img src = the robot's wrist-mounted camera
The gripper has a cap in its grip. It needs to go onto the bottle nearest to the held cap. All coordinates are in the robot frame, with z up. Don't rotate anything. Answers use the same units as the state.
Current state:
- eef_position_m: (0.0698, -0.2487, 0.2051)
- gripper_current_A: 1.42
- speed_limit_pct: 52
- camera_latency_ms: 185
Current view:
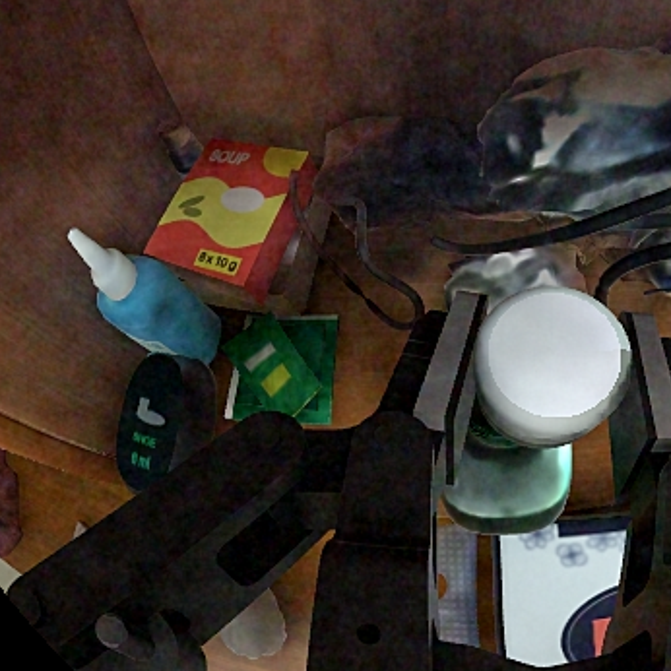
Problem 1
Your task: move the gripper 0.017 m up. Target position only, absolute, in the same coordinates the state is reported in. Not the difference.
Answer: (0.0698, -0.2487, 0.2221)
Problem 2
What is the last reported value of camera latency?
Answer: 185 ms
